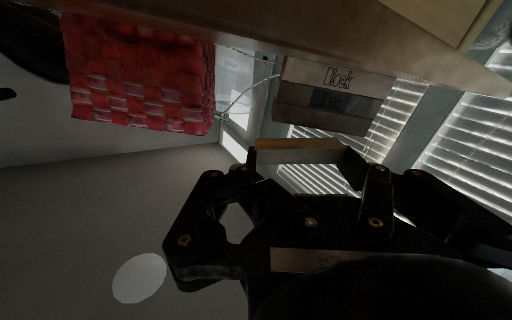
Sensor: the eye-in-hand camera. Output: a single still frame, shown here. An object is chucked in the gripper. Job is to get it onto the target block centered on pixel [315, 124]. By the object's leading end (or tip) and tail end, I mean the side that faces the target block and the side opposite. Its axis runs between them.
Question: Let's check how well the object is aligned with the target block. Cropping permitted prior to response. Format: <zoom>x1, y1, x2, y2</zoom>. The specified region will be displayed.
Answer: <zoom>190, 30, 420, 260</zoom>
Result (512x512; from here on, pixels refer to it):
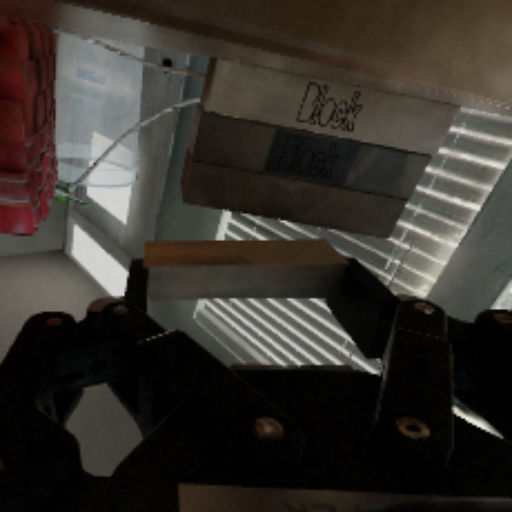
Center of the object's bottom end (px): [239, 251]
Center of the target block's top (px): [278, 210]
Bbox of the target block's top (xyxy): [179, 183, 390, 240]
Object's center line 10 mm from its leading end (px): [237, 274]
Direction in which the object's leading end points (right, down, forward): [-0.02, -0.88, -0.47]
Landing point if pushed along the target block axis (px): [253, 208]
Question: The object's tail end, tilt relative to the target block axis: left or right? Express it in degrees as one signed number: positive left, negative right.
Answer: -11
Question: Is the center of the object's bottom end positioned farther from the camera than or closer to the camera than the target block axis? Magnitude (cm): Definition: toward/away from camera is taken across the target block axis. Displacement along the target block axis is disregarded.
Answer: Can't tell exactly from this view: somewhere between 0.80 cm closer and 0.50 cm farther. I'd look again from closer, or from another side.
